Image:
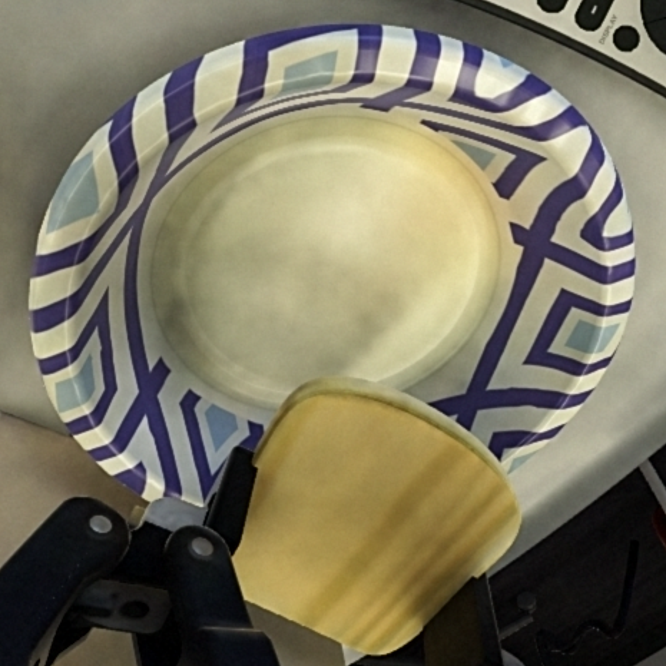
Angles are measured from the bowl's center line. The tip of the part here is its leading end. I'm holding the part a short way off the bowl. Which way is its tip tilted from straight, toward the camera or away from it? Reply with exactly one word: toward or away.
away
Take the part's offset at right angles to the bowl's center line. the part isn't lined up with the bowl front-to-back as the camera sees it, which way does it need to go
forward, toward the camera
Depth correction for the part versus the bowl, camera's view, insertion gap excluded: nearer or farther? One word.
nearer
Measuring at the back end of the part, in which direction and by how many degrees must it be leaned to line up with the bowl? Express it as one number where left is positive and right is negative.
-8.1°
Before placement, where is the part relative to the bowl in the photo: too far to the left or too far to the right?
It's too far to the left.
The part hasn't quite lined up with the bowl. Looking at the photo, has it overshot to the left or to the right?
It has overshot to the left.
